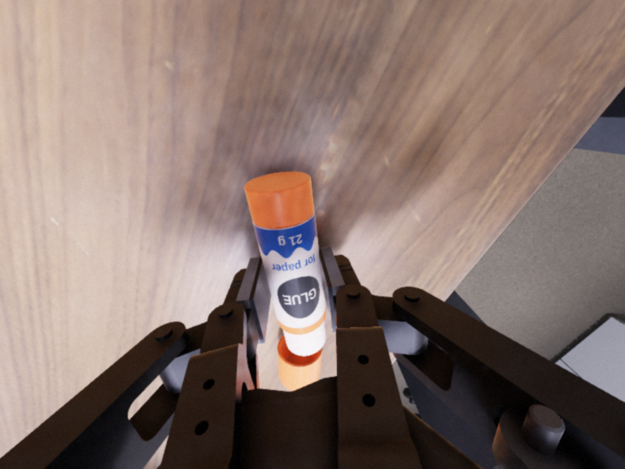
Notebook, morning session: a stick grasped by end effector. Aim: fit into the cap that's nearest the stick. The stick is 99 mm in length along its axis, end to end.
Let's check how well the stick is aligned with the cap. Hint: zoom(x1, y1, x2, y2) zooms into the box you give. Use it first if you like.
zoom(210, 190, 400, 380)
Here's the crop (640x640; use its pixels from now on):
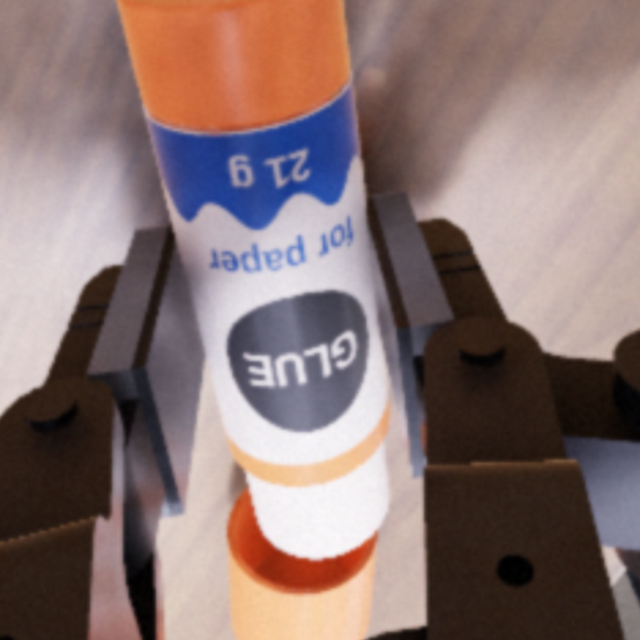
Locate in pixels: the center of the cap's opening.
(302, 525)
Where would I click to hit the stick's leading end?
(322, 497)
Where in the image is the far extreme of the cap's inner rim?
(305, 471)
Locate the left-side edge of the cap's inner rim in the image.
(234, 524)
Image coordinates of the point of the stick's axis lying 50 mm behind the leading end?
(283, 280)
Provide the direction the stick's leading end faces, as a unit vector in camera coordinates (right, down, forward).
[0.11, 0.87, 0.49]
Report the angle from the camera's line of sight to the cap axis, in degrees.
39°
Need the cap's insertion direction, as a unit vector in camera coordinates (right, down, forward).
[-0.04, 0.89, 0.44]
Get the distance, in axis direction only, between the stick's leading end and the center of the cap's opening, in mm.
6.6 mm
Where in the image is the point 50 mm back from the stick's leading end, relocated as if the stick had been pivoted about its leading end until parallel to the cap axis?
(330, 270)
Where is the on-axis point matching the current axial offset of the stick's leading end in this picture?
(303, 500)
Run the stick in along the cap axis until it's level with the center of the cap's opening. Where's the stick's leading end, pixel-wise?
(321, 522)
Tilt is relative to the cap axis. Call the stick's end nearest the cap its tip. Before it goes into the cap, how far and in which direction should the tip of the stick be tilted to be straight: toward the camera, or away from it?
3° toward the camera
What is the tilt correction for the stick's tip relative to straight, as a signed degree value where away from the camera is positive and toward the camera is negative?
-3°
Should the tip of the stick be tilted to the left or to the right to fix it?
The tip should be tilted to the left.
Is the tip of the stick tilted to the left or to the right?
The tip is tilted to the right.
